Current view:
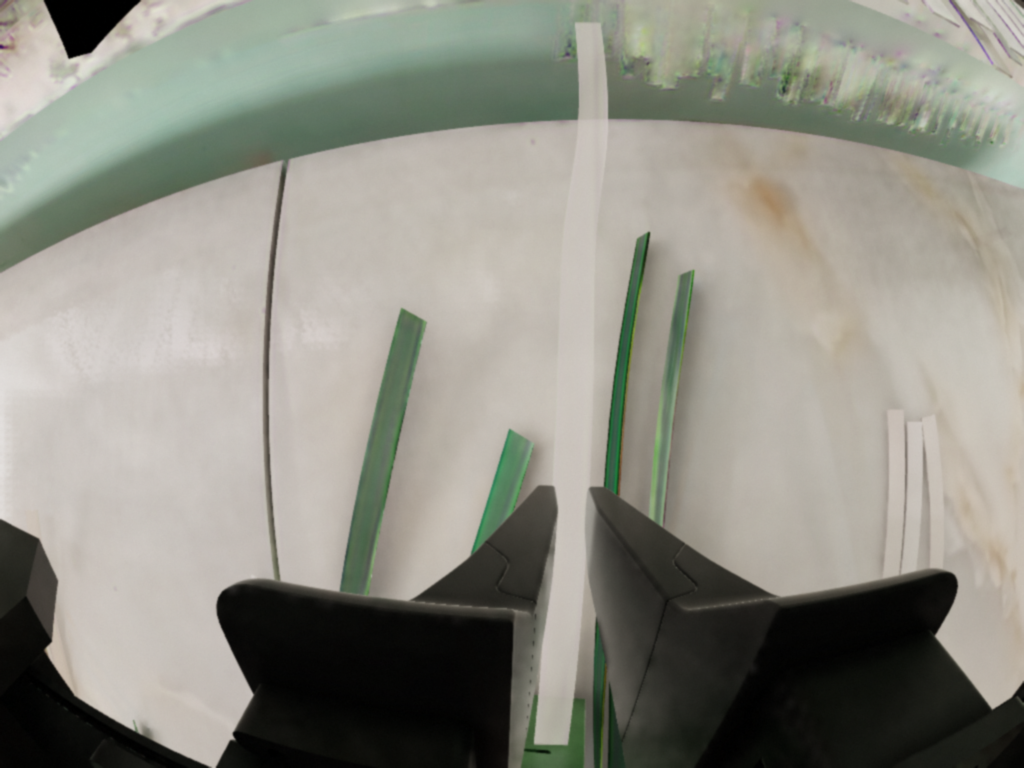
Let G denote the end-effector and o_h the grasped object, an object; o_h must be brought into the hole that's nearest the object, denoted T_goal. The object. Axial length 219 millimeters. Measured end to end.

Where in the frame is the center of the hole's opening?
(531, 750)
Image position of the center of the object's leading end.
(550, 744)
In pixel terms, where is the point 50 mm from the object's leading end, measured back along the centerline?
(571, 574)
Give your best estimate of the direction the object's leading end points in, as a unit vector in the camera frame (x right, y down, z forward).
[-0.08, 0.99, -0.13]
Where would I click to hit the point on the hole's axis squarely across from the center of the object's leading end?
(531, 748)
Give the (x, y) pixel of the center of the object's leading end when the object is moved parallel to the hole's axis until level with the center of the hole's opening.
(550, 746)
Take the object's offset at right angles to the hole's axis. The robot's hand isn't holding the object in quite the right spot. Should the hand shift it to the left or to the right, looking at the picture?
It should shift it to the left.
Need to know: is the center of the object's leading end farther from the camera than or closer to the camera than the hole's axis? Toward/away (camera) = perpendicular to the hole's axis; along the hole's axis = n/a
Farther
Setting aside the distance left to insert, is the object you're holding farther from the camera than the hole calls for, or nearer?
Farther
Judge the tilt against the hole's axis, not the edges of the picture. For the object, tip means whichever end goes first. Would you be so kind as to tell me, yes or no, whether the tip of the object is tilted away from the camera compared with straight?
Yes
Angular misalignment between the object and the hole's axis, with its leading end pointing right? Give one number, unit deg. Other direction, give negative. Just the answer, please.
-1
